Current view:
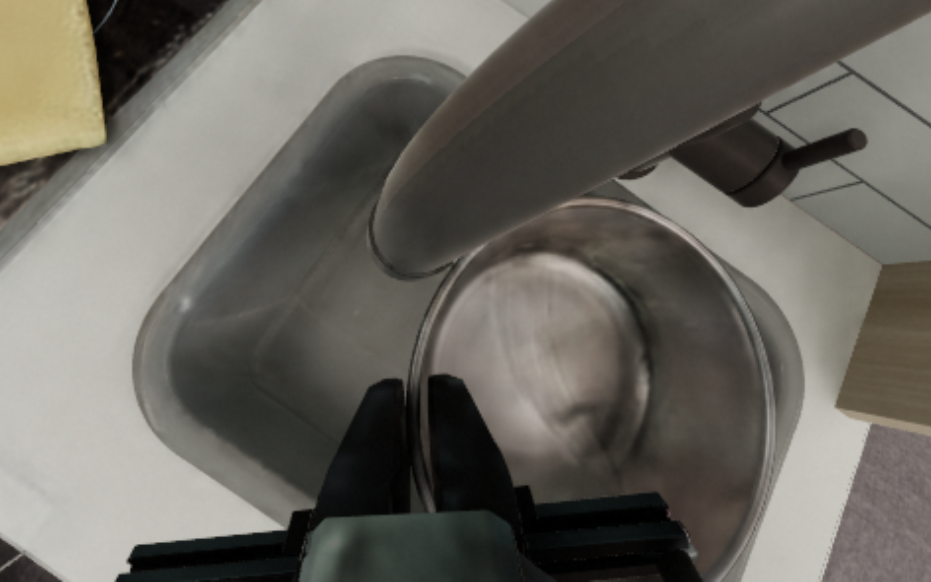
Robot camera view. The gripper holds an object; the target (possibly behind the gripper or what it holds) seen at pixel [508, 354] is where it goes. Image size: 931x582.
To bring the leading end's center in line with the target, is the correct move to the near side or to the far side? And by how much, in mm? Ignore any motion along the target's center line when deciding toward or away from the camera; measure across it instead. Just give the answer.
Near side, 9.6 mm

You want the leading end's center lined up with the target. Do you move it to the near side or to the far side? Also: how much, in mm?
Near side, 9.6 mm

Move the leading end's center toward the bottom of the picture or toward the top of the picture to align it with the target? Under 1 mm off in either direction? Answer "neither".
Up

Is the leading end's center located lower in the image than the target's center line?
Yes

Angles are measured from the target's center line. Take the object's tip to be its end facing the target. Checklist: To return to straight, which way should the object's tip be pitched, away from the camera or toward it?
The tip should be pitched 4° away from the camera.

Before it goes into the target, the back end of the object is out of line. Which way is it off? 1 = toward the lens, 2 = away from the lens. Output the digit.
2
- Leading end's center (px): (534, 370)
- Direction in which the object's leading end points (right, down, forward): [-0.22, 0.19, 0.96]
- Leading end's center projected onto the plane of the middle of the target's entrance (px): (529, 368)
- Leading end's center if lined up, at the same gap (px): (513, 356)
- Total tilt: 4 deg
